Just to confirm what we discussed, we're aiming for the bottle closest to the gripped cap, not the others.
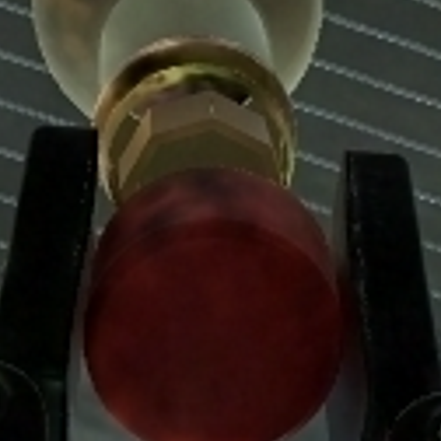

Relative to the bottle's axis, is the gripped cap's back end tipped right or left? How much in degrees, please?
1° left

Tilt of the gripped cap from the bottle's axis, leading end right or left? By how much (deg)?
1° right

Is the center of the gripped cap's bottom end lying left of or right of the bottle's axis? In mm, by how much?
0 mm

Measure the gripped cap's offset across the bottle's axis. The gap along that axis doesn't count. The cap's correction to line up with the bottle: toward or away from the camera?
Away

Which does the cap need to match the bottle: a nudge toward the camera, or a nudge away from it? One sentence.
It needs a nudge away from the camera.

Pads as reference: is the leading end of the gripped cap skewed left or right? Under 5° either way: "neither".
neither

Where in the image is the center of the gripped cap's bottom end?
(212, 281)

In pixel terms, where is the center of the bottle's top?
(203, 197)

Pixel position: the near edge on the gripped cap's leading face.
(199, 166)

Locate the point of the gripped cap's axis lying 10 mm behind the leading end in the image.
(215, 327)

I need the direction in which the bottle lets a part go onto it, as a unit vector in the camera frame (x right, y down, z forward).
[-0.03, -0.26, 0.97]

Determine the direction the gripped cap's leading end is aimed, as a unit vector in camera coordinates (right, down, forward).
[-0.01, -0.27, 0.96]

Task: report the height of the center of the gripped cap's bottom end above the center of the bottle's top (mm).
31

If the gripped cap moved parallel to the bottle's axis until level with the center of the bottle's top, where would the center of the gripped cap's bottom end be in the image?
(199, 169)

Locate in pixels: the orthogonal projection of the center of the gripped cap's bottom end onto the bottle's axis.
(216, 313)

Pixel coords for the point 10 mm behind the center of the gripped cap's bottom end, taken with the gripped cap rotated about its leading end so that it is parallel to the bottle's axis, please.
(217, 326)
